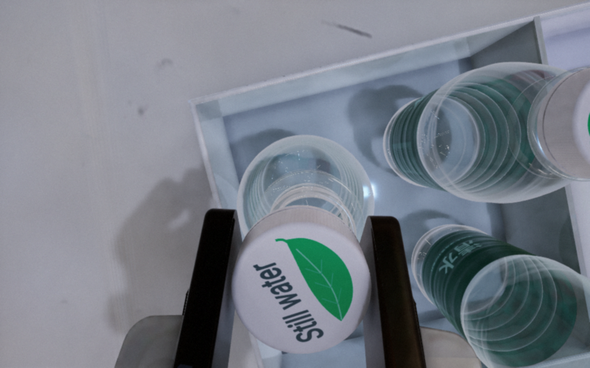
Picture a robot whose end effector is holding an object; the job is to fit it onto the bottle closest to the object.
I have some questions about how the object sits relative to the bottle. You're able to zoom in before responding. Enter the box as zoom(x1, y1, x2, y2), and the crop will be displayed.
zoom(200, 118, 450, 368)
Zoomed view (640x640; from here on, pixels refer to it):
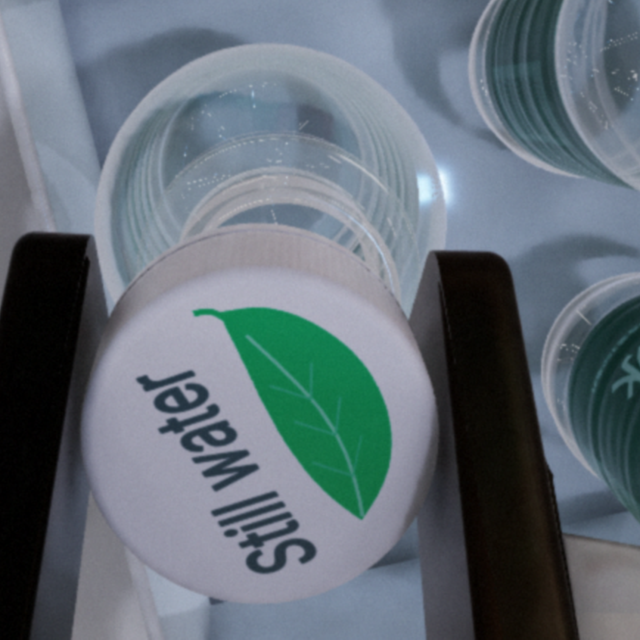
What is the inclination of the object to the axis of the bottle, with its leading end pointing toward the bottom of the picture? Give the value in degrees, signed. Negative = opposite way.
-4.6
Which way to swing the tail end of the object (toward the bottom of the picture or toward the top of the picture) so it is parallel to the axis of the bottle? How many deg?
up, 4.6 degrees
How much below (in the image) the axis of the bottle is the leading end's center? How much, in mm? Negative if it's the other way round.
7
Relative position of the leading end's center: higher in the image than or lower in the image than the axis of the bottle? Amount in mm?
lower, 7 mm
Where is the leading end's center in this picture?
(257, 378)
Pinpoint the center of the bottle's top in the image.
(282, 304)
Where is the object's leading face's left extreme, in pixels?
(97, 378)
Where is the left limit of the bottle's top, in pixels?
(162, 304)
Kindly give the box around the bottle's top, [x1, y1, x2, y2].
[163, 185, 402, 420]
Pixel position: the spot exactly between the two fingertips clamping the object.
(261, 289)
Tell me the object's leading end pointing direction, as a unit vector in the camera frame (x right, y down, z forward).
[0.00, -0.16, 0.99]
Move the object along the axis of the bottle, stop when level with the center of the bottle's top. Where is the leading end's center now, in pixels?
(257, 366)
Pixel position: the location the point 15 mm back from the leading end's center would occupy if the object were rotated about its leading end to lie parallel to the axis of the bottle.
(258, 428)
